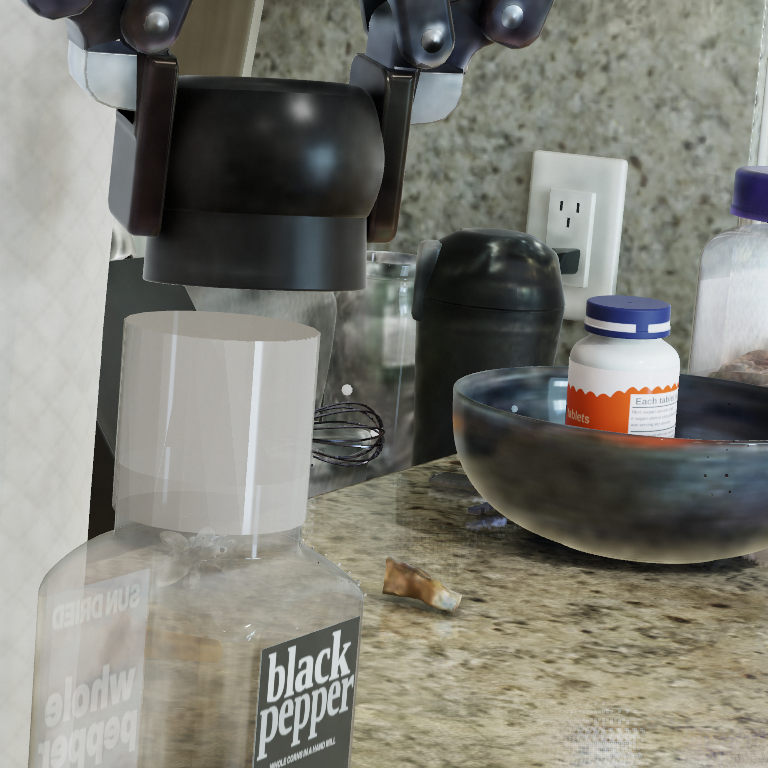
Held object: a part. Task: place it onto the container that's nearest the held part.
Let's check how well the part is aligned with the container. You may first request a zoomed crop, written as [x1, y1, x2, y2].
[10, 10, 440, 440]
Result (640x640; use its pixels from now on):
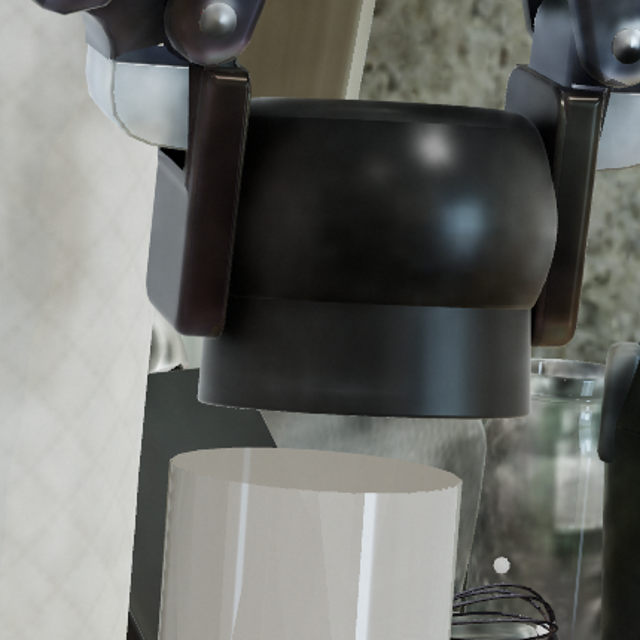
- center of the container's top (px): [316, 469]
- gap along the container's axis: 9.3 mm
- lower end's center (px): [364, 408]

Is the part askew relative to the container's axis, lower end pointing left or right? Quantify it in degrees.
right, 2 degrees

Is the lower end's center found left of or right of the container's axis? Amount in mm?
right, 6.2 mm

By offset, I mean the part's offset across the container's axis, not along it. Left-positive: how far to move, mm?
6.2 mm
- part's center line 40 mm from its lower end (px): [376, 127]
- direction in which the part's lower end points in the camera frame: [-0.05, 1.00, 0.09]

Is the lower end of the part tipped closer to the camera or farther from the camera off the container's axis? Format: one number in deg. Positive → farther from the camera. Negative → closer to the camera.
-4
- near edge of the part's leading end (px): [364, 416]
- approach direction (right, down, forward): [-0.08, 0.98, 0.16]
